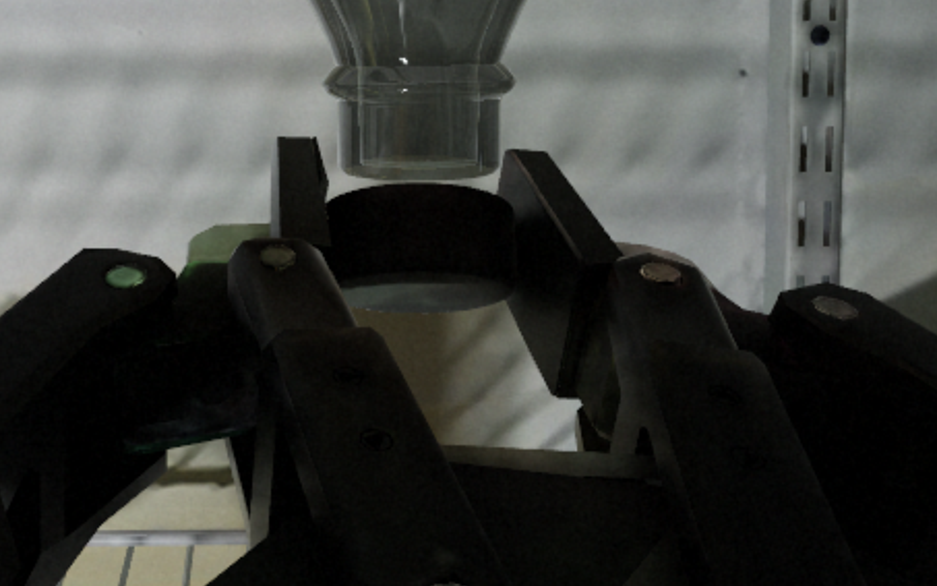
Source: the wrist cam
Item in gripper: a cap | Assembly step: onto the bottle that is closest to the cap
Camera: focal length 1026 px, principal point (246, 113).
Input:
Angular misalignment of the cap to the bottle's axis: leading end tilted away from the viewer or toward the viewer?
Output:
away
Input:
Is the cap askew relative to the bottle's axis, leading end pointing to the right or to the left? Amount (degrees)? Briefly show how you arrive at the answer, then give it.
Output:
Leading end at (415, 213)
10 mm back along its center line: (416, 276)
If it were straight, that would be at (414, 276)
The difference has a component of 1.9 px to the right
At about 6.53 px/mm, that's 1.9 / 6.53 = 0.3 mm
Its tail end leans asin(0.3 / 10) = 2° that way, so its leading end points to the left
=> left, 2°
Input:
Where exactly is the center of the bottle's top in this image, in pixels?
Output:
(417, 171)
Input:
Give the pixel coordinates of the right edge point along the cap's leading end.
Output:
(513, 212)
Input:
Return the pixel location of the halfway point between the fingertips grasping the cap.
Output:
(404, 196)
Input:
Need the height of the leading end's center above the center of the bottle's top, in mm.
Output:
7.0 mm
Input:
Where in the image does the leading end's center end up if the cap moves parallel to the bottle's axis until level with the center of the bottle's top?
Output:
(415, 169)
